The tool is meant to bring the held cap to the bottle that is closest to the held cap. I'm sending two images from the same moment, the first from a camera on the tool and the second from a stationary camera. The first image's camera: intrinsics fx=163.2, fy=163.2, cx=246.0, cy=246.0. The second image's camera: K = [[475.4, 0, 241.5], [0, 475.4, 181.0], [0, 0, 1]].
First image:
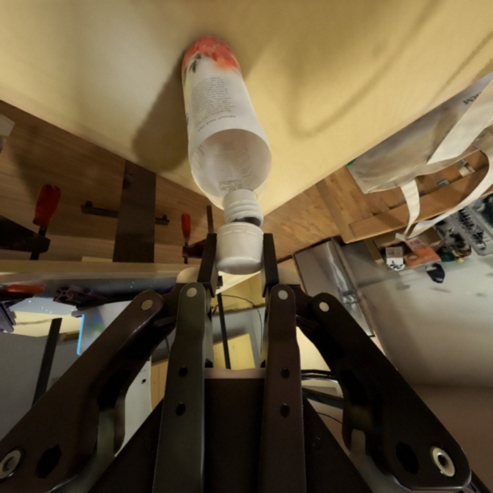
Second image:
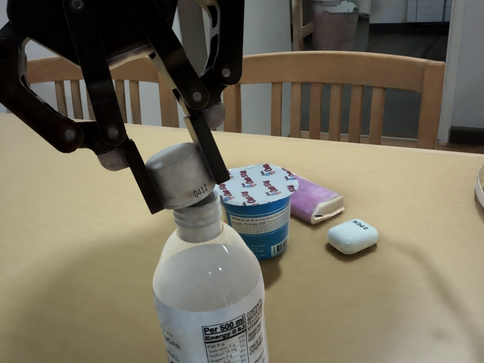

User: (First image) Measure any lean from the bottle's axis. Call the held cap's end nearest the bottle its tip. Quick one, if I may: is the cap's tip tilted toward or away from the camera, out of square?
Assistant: Away

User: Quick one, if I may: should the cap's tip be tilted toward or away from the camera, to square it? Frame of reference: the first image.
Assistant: Toward

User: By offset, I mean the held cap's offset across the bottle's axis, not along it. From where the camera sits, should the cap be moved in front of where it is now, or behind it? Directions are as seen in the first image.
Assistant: in front

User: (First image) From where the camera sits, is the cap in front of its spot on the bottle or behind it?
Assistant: behind

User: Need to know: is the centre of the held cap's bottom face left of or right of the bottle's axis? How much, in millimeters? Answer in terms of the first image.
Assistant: Left, 4.8 mm

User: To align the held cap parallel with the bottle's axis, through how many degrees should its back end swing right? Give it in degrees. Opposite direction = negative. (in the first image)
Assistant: 11.1

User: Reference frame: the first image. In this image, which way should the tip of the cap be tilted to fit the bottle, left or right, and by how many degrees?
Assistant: Left, 11.1 degrees
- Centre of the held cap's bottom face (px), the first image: [240, 235]
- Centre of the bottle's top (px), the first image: [245, 226]
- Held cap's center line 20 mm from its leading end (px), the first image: [239, 262]
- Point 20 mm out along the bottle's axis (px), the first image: [251, 252]
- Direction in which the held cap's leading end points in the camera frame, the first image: [0.01, -0.88, 0.48]
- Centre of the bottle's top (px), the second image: [195, 197]
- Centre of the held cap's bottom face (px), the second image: [187, 192]
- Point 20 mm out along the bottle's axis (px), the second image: [190, 164]
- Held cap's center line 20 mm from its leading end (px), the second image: [173, 160]
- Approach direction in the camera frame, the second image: [0.09, 0.89, 0.45]
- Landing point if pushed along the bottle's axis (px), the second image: [188, 201]
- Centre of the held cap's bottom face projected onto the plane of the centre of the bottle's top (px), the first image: [238, 229]
